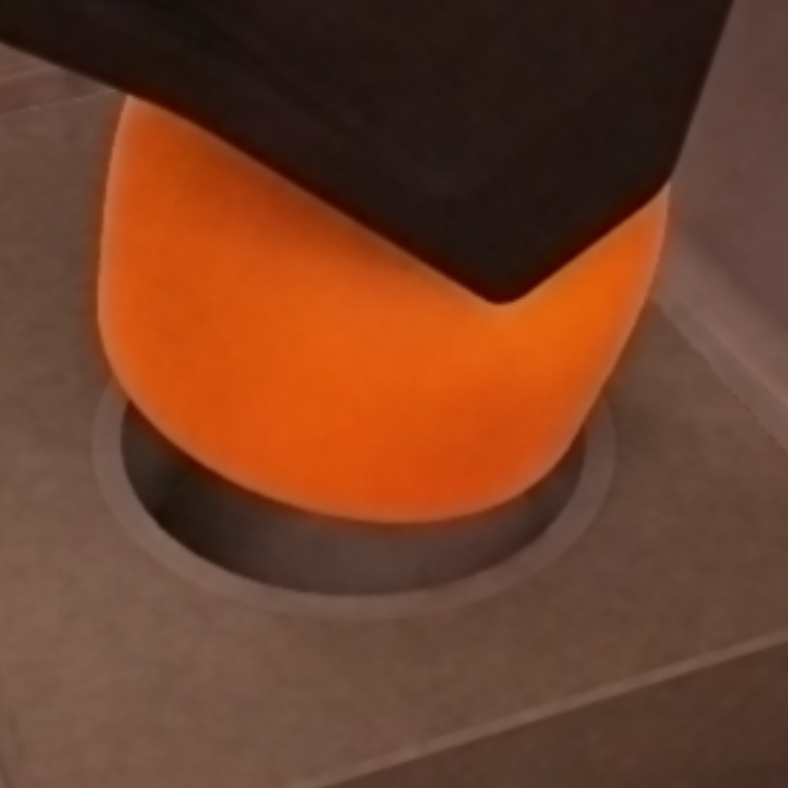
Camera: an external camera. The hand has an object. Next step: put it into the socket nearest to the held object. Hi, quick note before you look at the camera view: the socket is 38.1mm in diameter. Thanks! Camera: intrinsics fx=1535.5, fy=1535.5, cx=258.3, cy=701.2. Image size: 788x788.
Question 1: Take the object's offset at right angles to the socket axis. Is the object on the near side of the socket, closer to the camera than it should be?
Yes
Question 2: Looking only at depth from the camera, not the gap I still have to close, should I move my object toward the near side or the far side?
Toward the far side.
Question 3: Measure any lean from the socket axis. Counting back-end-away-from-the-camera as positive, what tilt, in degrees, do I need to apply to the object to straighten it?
4 degrees
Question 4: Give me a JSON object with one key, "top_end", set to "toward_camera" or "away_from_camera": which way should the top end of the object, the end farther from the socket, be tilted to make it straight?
{"top_end": "away_from_camera"}
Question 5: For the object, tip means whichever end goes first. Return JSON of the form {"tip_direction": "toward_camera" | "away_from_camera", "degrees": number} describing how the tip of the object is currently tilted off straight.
{"tip_direction": "away_from_camera", "degrees": 4}
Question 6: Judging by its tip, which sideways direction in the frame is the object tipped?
Left
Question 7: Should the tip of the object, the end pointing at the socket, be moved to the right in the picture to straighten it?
Yes
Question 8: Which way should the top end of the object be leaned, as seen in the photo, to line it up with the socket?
Left
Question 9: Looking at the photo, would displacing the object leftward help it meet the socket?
No
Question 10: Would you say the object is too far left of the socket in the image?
Yes
